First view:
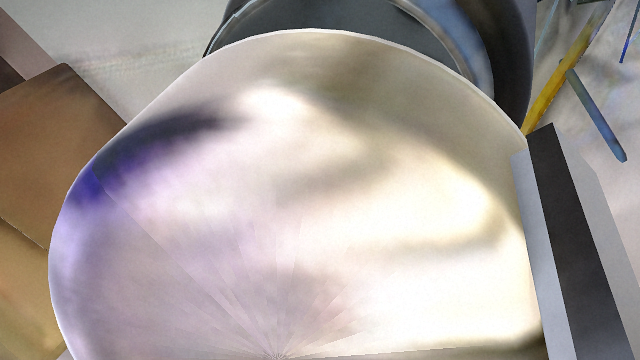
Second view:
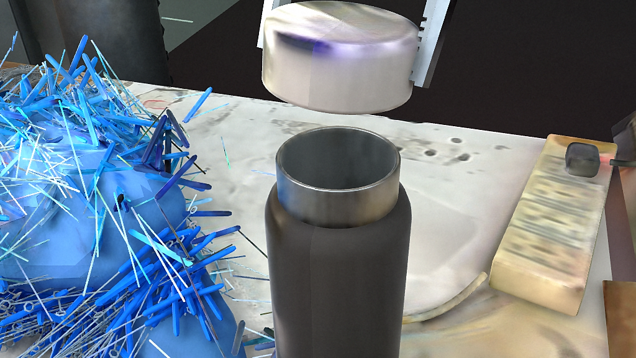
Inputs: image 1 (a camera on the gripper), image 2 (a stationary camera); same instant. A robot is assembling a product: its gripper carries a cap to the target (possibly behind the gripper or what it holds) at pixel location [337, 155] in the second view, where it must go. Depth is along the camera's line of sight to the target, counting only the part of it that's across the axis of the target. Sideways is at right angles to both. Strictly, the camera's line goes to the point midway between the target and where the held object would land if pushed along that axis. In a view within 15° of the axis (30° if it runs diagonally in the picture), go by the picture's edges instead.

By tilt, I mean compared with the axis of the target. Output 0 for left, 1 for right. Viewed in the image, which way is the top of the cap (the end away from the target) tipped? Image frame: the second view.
1

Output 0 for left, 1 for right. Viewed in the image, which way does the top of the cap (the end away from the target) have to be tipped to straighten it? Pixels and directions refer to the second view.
0

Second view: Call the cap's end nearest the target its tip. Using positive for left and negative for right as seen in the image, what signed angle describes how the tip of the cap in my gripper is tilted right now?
6°

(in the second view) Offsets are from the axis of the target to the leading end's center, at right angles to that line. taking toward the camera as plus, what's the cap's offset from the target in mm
-9.7 mm

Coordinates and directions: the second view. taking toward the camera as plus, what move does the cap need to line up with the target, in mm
+9.7 mm

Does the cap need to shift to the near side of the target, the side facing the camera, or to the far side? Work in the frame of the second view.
near

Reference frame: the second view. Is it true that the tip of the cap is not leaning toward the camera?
No
